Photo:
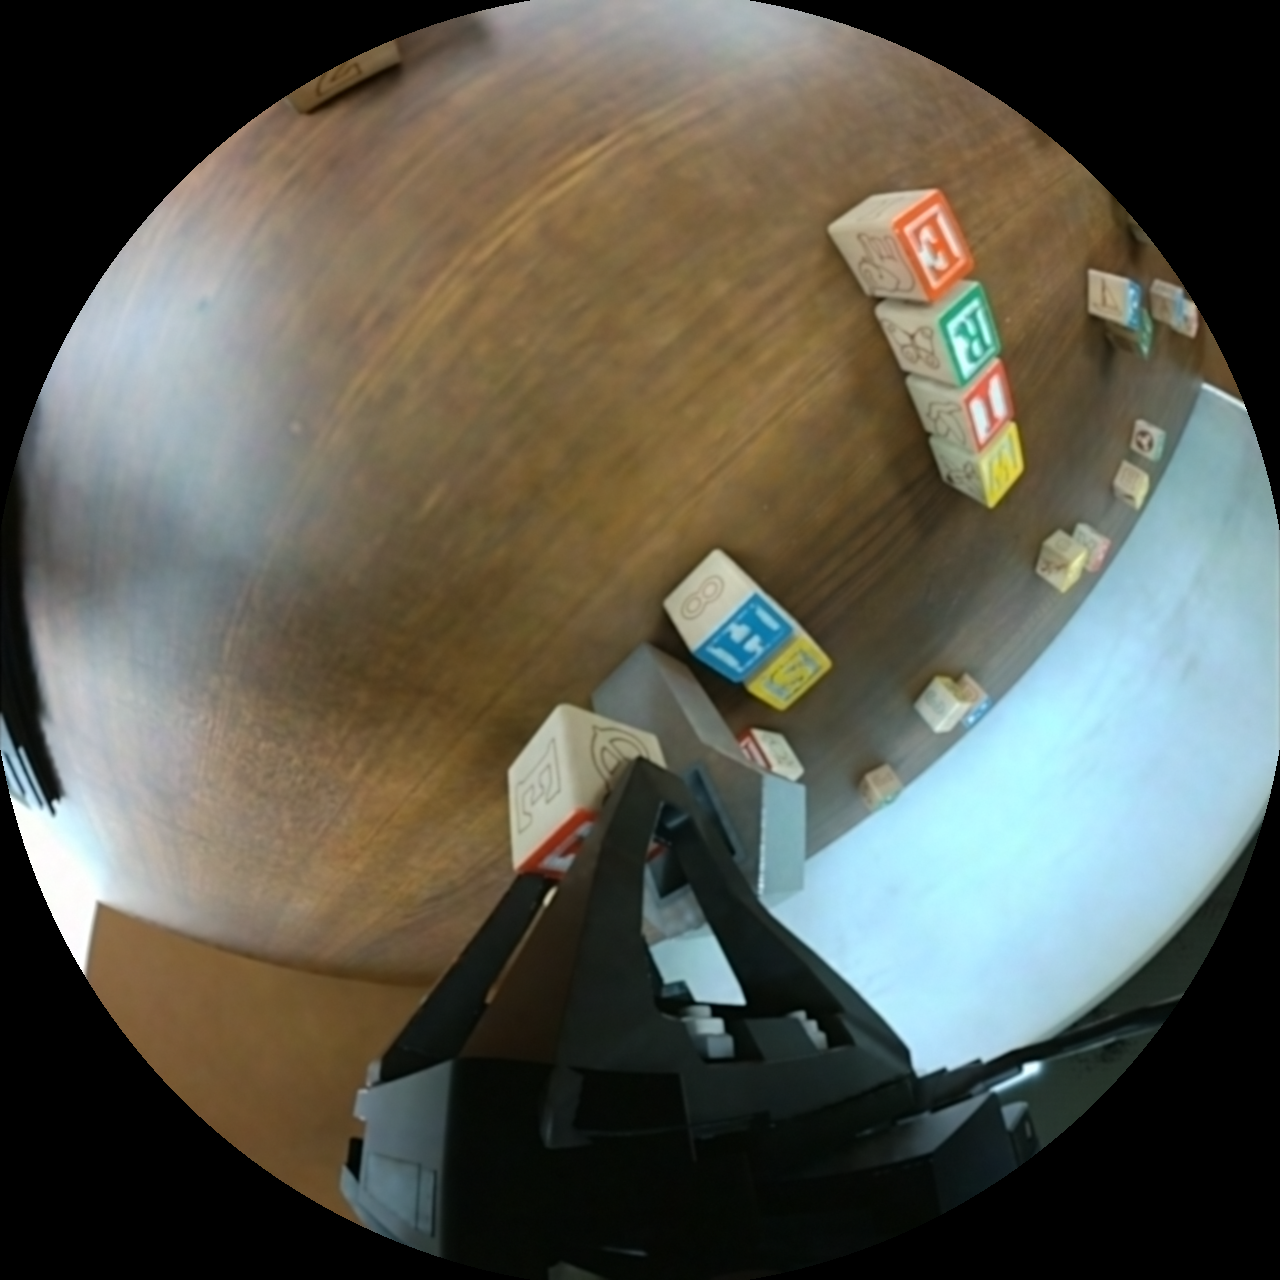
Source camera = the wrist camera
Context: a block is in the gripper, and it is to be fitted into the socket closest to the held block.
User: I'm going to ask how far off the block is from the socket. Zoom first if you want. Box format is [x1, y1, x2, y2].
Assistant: [450, 640, 810, 1000]
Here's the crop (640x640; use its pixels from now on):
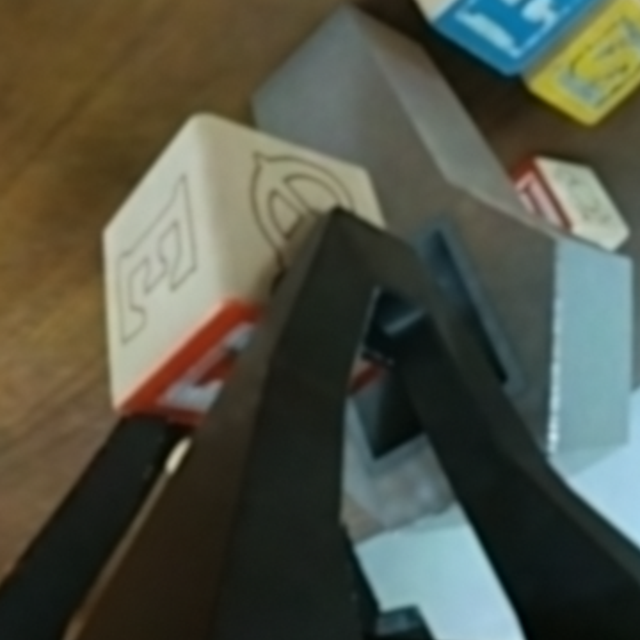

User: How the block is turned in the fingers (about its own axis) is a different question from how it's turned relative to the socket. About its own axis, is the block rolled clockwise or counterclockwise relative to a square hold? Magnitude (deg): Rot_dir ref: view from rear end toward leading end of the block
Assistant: counterclockwise, 1°
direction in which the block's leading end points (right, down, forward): [0.78, 0.38, 0.50]
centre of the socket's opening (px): [407, 347]
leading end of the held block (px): [334, 305]

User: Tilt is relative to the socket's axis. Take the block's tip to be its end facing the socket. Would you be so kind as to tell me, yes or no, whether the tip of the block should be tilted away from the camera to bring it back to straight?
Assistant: Yes
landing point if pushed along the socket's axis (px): [434, 323]

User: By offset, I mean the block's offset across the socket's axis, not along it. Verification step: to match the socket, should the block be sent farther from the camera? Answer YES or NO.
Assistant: YES
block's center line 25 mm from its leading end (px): [184, 270]

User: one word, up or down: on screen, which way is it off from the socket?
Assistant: up

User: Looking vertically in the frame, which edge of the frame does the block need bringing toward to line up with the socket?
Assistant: The bottom edge
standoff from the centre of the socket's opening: 24 mm
